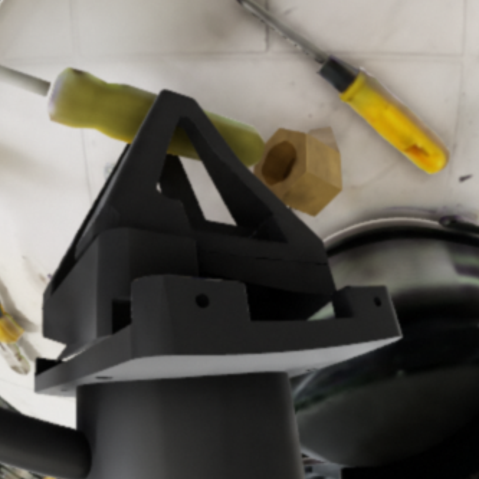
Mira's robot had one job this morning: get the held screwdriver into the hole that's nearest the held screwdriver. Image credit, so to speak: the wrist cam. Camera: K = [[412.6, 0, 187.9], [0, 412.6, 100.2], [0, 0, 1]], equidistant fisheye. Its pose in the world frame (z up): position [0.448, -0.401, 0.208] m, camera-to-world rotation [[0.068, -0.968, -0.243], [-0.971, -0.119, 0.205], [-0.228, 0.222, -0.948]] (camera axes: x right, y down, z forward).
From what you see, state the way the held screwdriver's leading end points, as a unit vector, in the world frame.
[-0.32, -0.81, -0.50]

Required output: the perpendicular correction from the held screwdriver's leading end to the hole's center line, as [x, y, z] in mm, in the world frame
[0.0, 0.0, 0.1]

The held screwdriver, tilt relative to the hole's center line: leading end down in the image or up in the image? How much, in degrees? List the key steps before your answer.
Leading end at (256, 151)
50 mm back along its center line: (151, 120)
If it were straight, that would be at (162, 101)
The difference has a component of 21.5 px down in the image
At about 2.65 px/mm, that's 21.5 / 2.65 = 8.1 mm
Its rear end leans asin(8.1 / 50) = 9° that way, so its leading end points up in the image
=> up, 9°

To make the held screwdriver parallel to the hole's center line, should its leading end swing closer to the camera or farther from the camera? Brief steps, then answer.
If it were straight, the held screwdriver would be seen about 52° from end-on
It's seen about 56° from end-on
Its rear end leans 56 - 52 = 4° farther from the camera, so its leading end points closer to the camera
=> farther
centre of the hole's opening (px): (278, 162)
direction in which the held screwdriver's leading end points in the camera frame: [0.88, 0.29, 0.39]
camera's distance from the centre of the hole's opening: 18.9 cm
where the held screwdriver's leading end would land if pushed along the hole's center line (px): (278, 162)
